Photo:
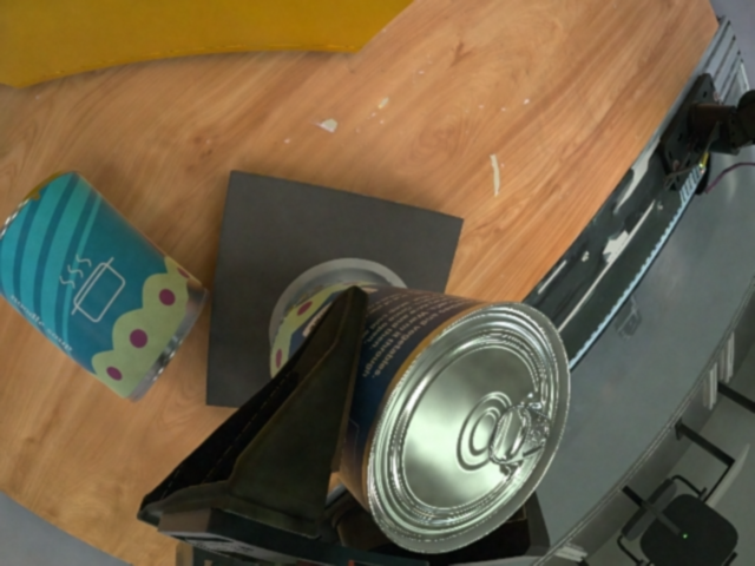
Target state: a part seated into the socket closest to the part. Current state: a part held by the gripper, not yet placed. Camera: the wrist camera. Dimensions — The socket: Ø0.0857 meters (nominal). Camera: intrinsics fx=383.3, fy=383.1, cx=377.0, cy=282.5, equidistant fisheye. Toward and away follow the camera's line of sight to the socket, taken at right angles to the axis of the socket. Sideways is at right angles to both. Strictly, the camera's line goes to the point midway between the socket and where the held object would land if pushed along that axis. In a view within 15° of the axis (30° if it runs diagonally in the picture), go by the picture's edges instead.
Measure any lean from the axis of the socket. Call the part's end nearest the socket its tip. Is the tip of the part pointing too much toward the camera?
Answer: No

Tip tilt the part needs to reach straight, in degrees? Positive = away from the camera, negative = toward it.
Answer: -6.9°

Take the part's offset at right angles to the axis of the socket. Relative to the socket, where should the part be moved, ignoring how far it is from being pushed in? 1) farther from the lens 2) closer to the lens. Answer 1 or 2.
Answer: 1

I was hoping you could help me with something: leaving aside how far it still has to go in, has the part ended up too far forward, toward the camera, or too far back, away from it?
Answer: forward

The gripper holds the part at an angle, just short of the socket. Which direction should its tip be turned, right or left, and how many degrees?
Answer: Right, 14.7 degrees

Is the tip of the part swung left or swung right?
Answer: It's swung left.

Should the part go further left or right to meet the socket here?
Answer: right

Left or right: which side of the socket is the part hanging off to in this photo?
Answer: left

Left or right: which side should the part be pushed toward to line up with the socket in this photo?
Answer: right
